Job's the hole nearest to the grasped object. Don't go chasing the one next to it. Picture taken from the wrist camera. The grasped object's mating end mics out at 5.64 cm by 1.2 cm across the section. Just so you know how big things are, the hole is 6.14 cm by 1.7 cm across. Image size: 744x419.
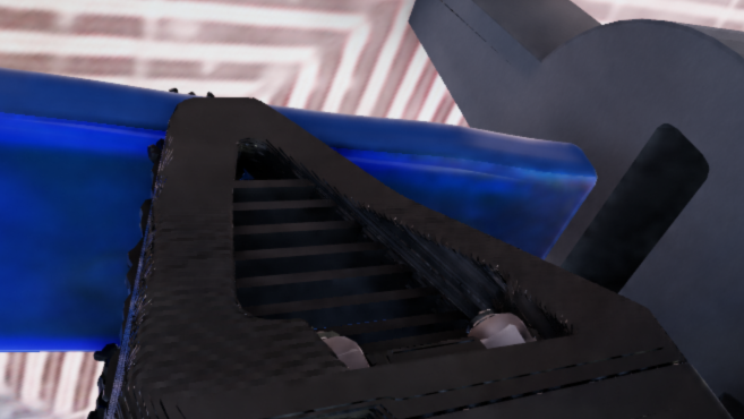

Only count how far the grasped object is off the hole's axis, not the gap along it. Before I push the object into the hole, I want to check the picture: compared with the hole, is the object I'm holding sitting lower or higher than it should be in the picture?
lower
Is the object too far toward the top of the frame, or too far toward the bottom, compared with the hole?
Too far toward the bottom
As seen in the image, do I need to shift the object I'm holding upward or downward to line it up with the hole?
upward
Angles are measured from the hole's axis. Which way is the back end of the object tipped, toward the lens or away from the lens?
Away from the lens
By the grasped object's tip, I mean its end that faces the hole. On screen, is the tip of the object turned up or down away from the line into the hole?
down
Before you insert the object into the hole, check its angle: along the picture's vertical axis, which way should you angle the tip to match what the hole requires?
Up
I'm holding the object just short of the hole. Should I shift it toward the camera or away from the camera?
I should shift it toward the camera.
